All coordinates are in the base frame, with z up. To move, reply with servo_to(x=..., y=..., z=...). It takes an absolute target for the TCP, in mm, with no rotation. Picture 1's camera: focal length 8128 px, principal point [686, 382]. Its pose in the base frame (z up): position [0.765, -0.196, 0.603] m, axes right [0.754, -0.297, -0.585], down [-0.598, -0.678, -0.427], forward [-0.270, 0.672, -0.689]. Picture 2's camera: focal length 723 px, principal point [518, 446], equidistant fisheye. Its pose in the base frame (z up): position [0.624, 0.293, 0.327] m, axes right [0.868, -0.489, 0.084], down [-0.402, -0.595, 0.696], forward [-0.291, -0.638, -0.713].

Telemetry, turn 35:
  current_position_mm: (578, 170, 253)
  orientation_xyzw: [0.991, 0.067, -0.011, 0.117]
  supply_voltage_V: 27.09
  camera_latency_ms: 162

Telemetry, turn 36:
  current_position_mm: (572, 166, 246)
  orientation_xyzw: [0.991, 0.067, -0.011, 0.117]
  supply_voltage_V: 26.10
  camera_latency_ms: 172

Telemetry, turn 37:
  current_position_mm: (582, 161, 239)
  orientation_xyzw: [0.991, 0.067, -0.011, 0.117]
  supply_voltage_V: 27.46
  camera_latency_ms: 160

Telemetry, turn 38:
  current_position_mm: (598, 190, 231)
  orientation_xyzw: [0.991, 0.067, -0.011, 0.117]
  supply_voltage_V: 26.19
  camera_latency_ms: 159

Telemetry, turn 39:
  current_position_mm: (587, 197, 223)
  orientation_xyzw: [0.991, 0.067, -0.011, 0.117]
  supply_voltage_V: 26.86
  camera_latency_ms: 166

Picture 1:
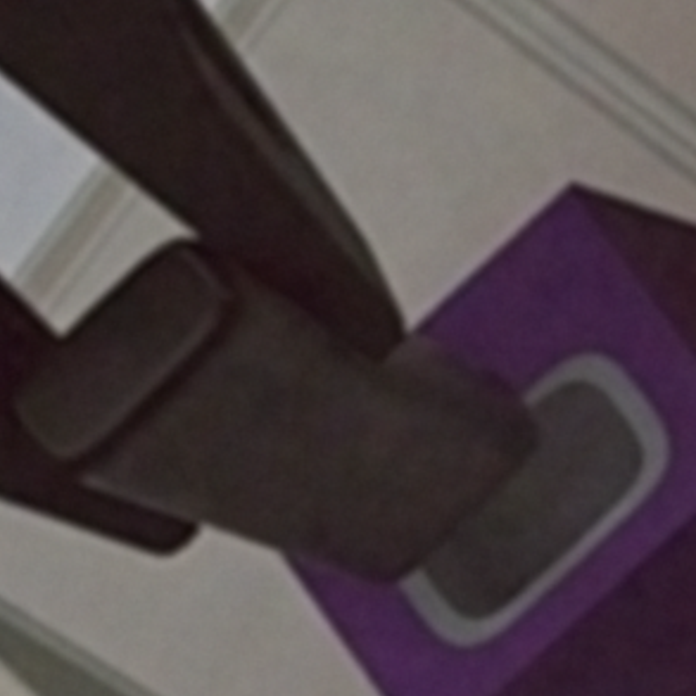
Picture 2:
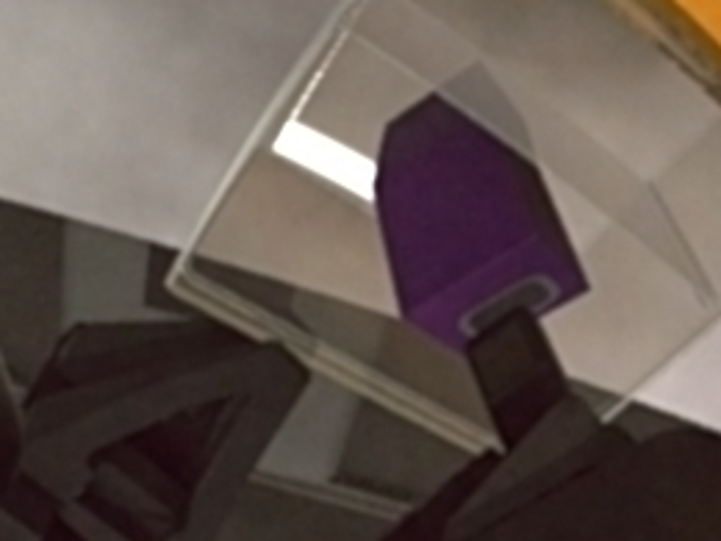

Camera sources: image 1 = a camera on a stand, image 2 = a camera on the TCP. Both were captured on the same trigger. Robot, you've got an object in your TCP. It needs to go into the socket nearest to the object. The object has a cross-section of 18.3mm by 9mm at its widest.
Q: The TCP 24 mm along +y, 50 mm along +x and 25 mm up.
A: servo_to(x=637, y=221, z=248)
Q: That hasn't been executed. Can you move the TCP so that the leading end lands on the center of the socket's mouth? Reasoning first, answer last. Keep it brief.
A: Now at (587, 197, 223)
Move by (3, -1, -7)
x: 587 + 3 = 590
y: 197 - 1 = 196
z: 223 - 7 = 216
So: servo_to(x=590, y=196, z=216)
